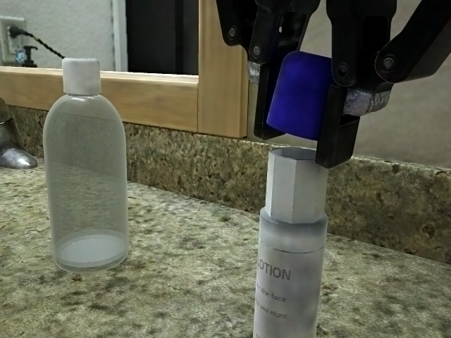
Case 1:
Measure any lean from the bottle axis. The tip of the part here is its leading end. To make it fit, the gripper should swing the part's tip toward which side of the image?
Right
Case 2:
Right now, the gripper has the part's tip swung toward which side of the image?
Left
